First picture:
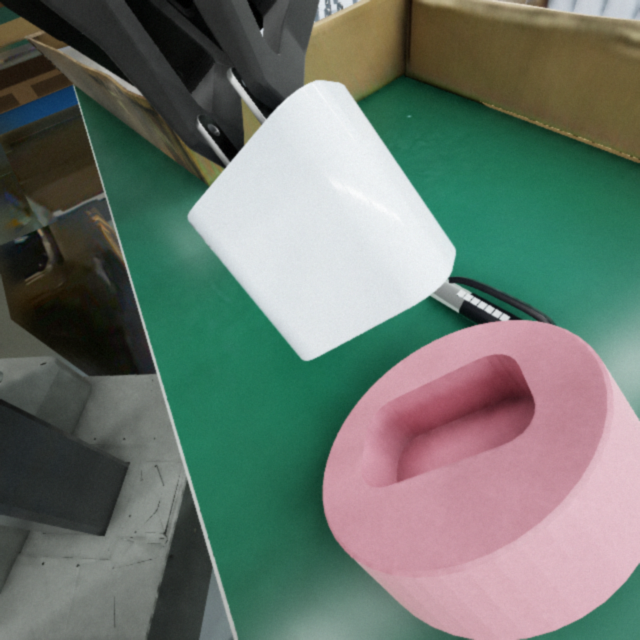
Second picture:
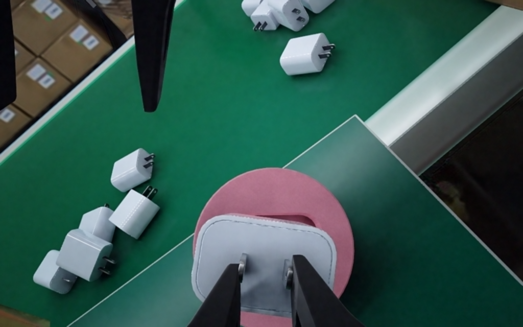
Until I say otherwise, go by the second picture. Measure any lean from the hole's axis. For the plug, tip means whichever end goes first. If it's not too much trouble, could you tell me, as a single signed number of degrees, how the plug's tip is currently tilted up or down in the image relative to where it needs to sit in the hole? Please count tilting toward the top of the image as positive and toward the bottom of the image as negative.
+5°
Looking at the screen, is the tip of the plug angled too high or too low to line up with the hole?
Too high
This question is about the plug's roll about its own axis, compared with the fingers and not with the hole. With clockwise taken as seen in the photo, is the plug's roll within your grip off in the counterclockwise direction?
No
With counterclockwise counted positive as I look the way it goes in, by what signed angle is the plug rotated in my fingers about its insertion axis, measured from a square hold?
-8°
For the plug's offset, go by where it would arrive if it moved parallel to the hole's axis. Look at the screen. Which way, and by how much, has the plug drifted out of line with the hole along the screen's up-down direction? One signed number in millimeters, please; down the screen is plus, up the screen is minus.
+1.3 mm
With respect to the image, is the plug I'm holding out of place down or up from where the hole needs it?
down
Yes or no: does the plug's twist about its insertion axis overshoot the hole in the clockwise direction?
Yes
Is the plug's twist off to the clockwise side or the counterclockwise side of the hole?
clockwise
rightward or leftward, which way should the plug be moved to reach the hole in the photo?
rightward
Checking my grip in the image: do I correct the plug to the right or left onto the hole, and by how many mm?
Right, 5.4 mm
